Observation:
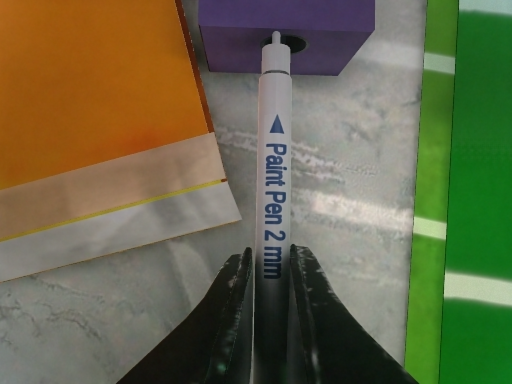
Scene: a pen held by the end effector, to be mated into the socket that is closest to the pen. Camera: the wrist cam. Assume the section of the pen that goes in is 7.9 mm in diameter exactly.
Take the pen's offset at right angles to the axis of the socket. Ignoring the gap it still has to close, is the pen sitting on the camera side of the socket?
Yes

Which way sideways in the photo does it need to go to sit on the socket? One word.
right

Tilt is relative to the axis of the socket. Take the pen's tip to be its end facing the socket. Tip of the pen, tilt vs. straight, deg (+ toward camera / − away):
-5°

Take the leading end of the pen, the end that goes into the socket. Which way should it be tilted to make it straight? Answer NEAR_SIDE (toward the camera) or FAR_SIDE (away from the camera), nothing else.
NEAR_SIDE

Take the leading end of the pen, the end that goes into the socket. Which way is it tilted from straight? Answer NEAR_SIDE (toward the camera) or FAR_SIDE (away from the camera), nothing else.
FAR_SIDE
